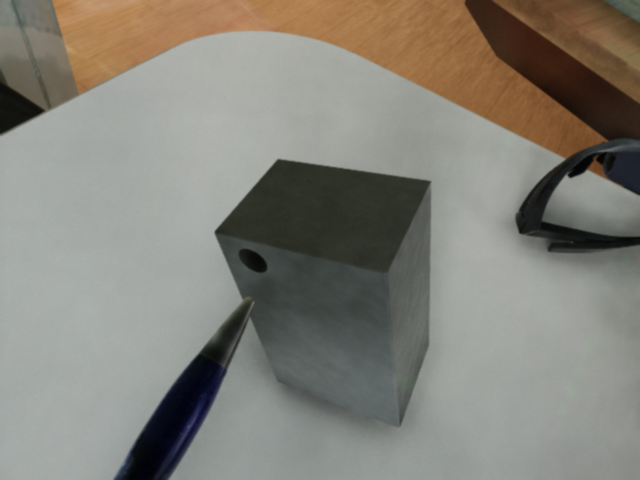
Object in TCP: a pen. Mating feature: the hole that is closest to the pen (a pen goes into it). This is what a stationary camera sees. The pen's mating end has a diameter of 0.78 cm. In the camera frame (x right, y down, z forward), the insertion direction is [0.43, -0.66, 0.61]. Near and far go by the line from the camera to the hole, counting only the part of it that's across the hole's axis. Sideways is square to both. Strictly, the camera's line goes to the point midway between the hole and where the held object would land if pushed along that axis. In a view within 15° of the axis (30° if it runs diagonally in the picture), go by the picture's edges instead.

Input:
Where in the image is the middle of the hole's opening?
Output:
(252, 260)

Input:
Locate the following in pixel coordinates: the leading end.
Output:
(251, 298)

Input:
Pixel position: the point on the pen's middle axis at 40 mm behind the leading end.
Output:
(162, 444)

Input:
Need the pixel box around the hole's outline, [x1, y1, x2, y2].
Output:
[238, 248, 267, 272]

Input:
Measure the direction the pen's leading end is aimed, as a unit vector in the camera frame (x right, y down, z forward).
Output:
[0.45, -0.79, 0.42]

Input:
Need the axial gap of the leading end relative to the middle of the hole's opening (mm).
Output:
10.4 mm

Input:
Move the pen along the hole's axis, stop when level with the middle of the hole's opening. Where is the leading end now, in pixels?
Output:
(270, 271)

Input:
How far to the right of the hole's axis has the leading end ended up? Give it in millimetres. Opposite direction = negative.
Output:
+5.8

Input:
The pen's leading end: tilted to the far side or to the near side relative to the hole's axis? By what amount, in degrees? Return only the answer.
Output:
near side, 12.6°

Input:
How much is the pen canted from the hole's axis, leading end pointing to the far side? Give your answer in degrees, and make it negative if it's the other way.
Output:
-12.6
